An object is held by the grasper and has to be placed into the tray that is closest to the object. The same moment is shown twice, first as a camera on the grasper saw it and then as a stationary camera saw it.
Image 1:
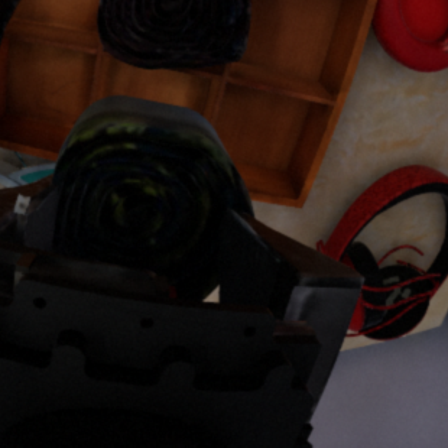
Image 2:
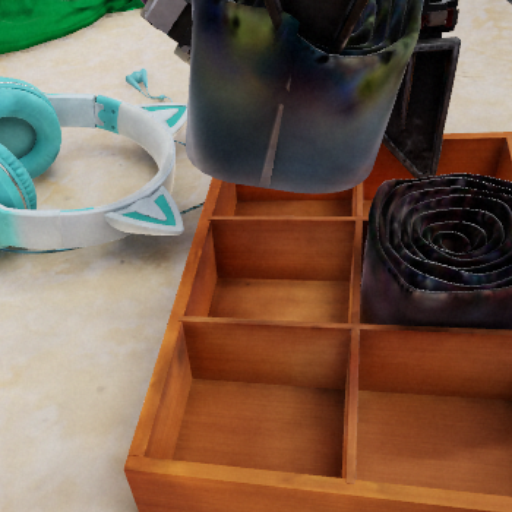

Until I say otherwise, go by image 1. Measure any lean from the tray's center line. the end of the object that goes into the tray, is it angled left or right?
left
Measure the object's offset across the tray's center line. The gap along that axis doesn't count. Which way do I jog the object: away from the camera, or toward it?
away
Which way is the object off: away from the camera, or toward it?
toward
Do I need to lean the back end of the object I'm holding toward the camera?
No.
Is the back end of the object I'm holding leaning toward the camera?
Yes.
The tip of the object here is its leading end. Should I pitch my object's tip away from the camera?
No.
